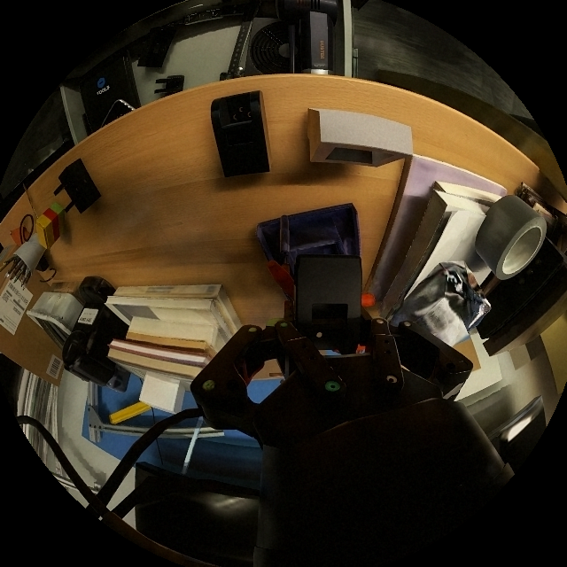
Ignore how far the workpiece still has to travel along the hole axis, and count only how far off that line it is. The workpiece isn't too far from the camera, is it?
No, it isn't.
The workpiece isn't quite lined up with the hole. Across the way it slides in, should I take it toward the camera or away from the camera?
away
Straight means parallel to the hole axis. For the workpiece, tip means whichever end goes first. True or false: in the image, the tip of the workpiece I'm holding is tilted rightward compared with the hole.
False
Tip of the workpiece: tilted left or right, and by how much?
Left by 4.0°
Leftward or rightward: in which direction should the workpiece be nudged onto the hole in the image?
Rightward
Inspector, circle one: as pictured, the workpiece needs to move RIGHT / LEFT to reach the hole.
Right
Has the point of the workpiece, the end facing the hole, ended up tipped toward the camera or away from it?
Away from it
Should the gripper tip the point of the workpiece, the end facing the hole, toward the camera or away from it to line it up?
Toward the camera
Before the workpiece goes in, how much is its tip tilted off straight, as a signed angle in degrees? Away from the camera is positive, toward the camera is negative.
+19.0°
